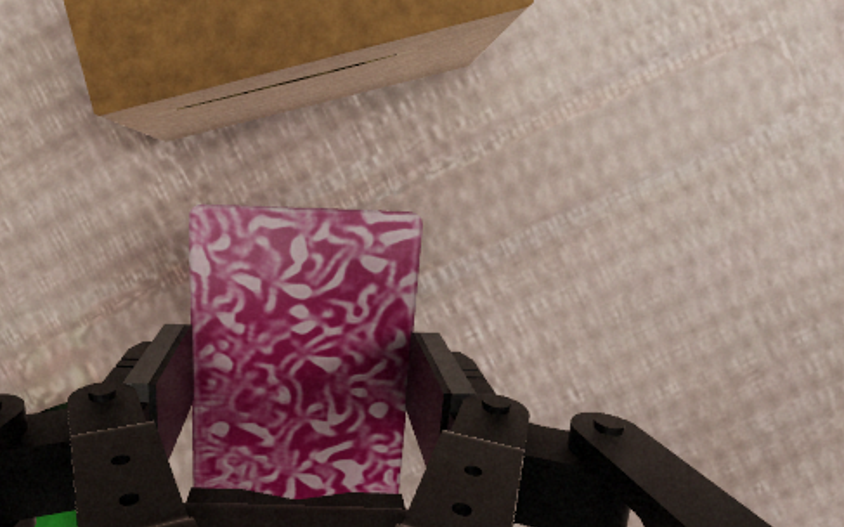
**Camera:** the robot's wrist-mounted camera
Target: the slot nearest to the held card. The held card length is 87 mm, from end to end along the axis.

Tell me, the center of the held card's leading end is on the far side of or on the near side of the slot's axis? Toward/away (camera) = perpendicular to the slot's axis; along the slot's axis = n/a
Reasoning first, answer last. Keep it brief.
Leading end at [306, 207], slot at [285, 82]
Gap along the axis ≈ 32.4 mm
Pushed straight in, it lands at [274, 73]
Its miss has a component of 11.4 px to the near side
Scale that way ≈ 0.91 px/mm
Offset = 11.4 / 0.91 = 12.5 mm
=> near side

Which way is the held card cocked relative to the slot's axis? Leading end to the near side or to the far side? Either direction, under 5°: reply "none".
near side

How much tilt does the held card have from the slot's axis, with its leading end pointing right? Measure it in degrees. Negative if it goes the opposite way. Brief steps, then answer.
Leading end at [306, 207]
50 mm back along its center line: [299, 395]
If it were straight, that would be at [353, 402]
The difference has a component of 51.5 px left
At about 3.88 px/mm, that's 51.5 / 3.88 = 13.3 mm
Its rear end leans asin(13.3 / 50) = 15° that way, so its leading end points right
=> 15
